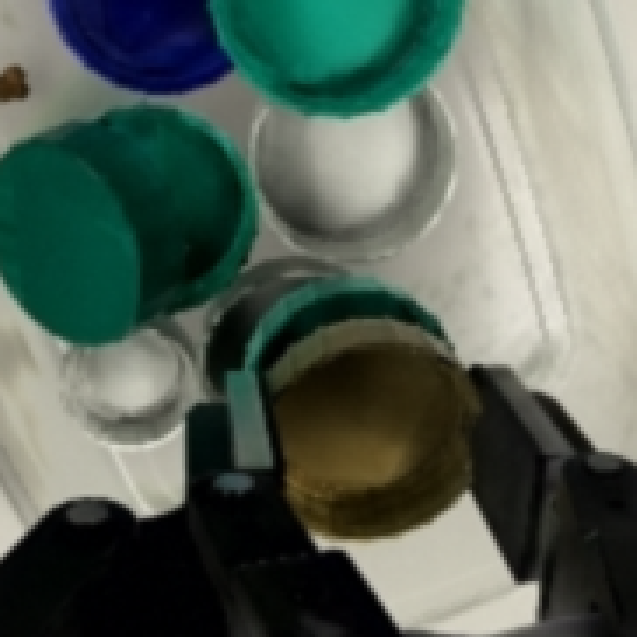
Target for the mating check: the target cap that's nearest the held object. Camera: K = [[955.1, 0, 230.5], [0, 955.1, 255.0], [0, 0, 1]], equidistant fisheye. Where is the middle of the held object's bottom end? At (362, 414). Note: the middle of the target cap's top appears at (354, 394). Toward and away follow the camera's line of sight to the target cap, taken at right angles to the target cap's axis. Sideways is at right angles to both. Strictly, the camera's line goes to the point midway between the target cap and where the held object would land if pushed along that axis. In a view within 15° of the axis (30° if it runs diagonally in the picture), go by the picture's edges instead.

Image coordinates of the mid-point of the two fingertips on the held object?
(362, 423)

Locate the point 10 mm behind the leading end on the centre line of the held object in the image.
(372, 445)

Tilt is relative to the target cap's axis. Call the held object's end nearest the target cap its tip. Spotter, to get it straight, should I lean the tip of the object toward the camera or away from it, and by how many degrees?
Away from the camera, 4°

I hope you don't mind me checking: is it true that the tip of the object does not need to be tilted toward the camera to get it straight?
Yes

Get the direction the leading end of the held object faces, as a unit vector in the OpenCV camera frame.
[-0.04, -0.37, 0.93]

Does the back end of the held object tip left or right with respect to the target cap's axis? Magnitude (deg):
Left, 2°

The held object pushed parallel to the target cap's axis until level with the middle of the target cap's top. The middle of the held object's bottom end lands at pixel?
(354, 395)

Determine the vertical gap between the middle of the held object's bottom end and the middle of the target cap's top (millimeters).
8.3 mm
